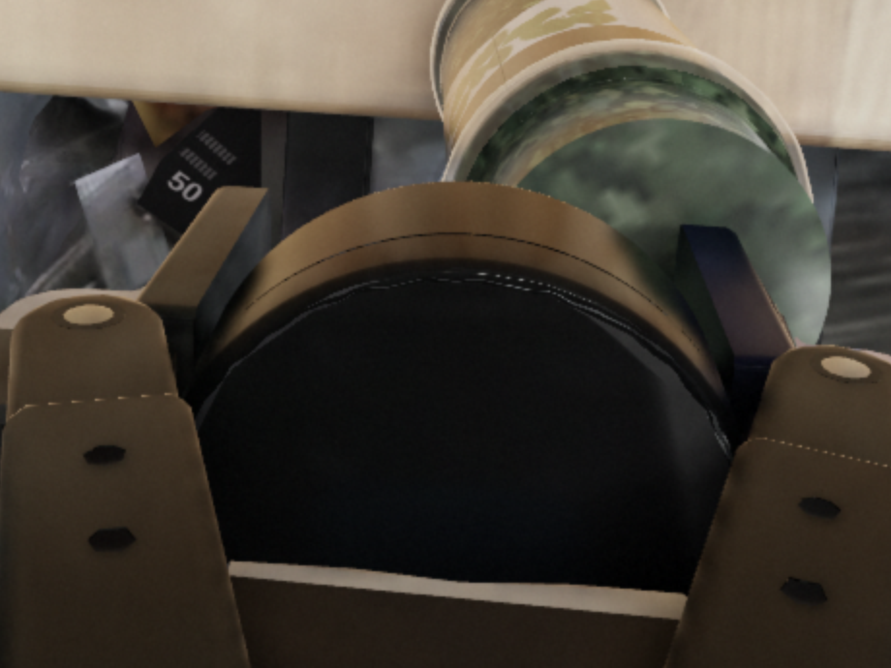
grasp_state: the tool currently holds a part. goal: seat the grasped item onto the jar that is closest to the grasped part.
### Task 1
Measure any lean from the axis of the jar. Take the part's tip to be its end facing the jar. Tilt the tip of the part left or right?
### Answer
Left

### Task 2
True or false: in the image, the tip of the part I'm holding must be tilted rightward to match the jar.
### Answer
False
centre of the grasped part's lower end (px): (458, 428)
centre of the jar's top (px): (653, 291)
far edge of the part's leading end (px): (518, 646)
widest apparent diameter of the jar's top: 360 px
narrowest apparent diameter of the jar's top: 328 px
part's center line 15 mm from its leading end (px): (454, 518)
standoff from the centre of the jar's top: 26.5 mm
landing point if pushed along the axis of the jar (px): (451, 313)
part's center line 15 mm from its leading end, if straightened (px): (463, 517)
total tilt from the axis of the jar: 3°
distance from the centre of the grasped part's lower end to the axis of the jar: 23.5 mm
